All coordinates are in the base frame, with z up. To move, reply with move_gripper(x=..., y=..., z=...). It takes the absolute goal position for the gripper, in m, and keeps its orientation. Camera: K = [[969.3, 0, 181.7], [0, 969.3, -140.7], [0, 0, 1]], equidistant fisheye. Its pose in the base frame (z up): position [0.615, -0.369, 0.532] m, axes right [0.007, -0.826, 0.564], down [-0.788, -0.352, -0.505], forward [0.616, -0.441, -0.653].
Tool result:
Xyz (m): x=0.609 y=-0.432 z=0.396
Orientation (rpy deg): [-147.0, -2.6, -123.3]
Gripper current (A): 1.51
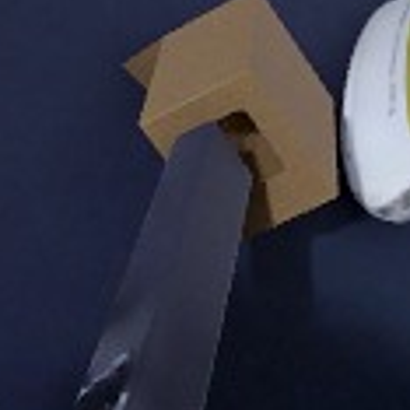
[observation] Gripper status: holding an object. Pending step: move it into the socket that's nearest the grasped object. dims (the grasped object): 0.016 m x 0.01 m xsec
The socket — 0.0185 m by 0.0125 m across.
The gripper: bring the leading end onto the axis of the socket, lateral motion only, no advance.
move_gripper(x=0.606, y=-0.438, z=0.396)
